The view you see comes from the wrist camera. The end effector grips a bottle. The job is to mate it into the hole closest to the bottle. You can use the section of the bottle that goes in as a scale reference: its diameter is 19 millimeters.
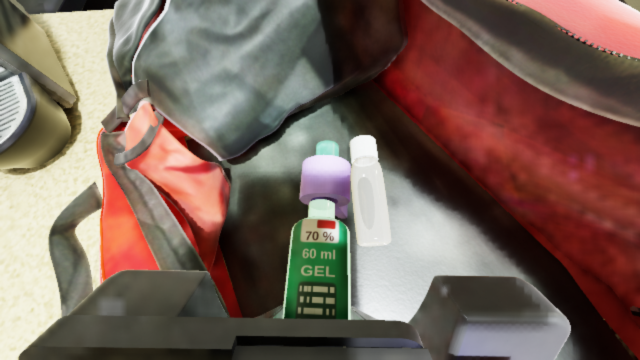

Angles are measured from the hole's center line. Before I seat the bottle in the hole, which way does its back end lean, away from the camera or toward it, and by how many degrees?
Toward the camera, by 9 degrees.

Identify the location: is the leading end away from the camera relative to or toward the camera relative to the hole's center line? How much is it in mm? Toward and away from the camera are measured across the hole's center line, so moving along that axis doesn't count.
Can't tell exactly from this view: somewhere between 0.0 mm and 11.0 mm away. A closer look or another angle would help.

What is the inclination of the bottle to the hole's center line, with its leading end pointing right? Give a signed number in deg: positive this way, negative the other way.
0

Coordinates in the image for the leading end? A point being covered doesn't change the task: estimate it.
[321, 205]

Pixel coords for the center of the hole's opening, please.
[324, 201]

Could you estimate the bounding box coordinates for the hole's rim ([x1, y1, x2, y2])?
[310, 196, 338, 204]

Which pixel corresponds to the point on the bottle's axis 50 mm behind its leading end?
[318, 277]

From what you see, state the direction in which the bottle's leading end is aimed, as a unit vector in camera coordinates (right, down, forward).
[0.05, -0.86, 0.51]

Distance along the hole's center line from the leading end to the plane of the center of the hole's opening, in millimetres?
2.0 mm

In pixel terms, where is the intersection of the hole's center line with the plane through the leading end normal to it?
[324, 203]

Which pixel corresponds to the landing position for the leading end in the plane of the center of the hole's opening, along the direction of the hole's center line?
[322, 202]

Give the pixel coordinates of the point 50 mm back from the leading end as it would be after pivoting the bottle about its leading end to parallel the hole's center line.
[317, 278]
